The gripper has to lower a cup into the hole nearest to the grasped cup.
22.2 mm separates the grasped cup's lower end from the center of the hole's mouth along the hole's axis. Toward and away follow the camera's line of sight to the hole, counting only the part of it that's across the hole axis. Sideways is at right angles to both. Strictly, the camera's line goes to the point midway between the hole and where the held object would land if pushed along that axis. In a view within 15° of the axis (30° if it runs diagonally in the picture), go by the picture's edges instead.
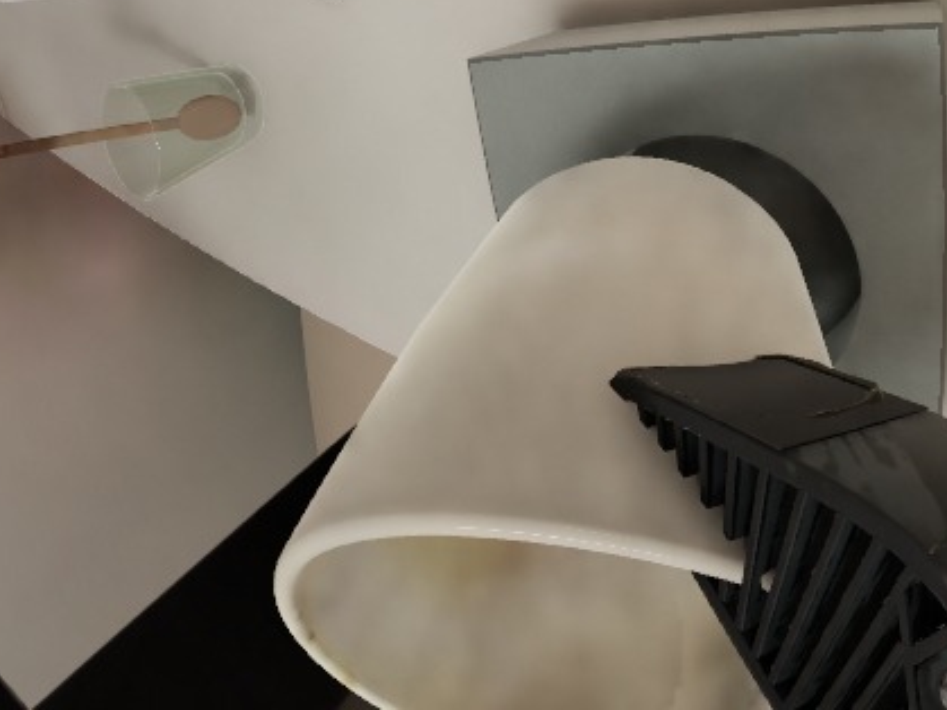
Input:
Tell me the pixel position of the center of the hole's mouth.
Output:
(708, 282)

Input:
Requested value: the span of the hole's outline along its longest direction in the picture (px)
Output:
302

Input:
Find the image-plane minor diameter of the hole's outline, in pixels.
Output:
258

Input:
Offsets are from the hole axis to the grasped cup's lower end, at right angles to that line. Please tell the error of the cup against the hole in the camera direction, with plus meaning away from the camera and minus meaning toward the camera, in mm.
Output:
-3 mm

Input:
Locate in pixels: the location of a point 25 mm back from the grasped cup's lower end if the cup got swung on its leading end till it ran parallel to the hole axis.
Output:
(594, 348)

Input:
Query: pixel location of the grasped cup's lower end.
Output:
(643, 289)

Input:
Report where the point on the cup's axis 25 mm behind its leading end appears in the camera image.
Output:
(630, 368)

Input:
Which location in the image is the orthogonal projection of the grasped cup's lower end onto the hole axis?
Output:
(678, 327)

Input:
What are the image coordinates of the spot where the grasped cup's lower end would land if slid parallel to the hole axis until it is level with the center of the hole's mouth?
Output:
(677, 248)
